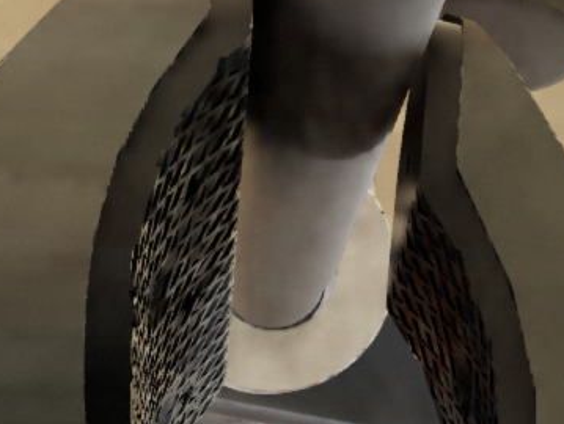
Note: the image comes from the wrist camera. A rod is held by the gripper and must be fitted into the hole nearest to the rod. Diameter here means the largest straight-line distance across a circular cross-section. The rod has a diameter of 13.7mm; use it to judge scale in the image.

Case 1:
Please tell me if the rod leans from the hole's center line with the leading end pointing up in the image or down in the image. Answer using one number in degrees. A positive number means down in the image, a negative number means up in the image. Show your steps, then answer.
Leading end at (273, 275)
50 mm back along its center line: (297, 178)
If it were straight, that would be at (287, 242)
The difference has a component of 64.4 px up in the image
At about 10.36 px/mm, that's 64.4 / 10.36 = 6.2 mm
Its tail end leans asin(6.2 / 50) = 7° that way, so its leading end points down in the image
Final answer: 7
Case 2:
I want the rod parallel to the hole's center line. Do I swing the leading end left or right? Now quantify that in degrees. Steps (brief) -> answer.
Leading end at (273, 275)
50 mm back along its center line: (297, 178)
If it were straight, that would be at (287, 242)
The difference has a component of 8.8 px right
At about 10.24 px/mm, that's 8.8 / 10.24 = 0.9 mm
Its tail end leans asin(0.9 / 50) = 1° that way, so its leading end points left
Final answer: right, 1°
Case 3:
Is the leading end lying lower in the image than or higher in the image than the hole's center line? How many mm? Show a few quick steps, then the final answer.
Leading end at (273, 275), hole at (275, 266)
Gap along the axis ≈ 19.7 mm
Pushed straight in, it lands at (269, 285)
Its miss has a component of 19.4 px down in the image
Scale that way ≈ 7.67 px/mm
Offset = 19.4 / 7.67 = 2.5 mm
Final answer: lower, 2.5 mm
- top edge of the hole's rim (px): (276, 202)
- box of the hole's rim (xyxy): [212, 202, 337, 330]
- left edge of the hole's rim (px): (212, 265)
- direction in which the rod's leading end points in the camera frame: [-0.11, 0.40, 0.91]
